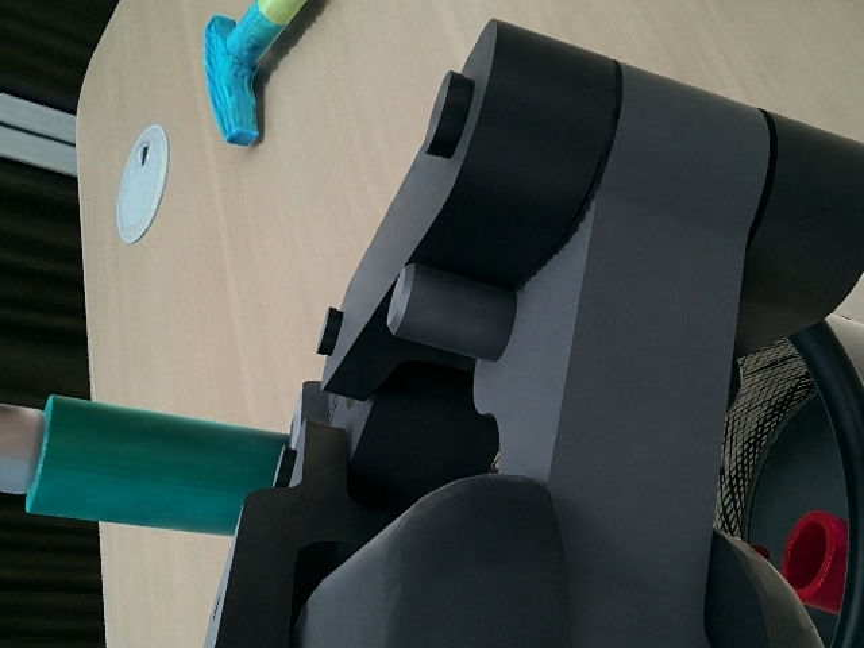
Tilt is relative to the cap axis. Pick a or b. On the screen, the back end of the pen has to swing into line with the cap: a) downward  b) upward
b
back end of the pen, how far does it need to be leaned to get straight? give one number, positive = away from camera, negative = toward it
+18°
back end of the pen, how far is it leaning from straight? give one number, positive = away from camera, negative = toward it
-18°
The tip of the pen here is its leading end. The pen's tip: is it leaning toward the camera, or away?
away
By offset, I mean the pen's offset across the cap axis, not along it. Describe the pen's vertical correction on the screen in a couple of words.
Move it up
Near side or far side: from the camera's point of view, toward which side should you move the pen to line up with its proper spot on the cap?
Near side
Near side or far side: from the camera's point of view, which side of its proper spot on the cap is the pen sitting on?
Far side
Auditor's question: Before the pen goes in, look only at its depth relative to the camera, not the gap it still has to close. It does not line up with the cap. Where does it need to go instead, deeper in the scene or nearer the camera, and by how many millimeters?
Nearer the camera, 6.9 mm
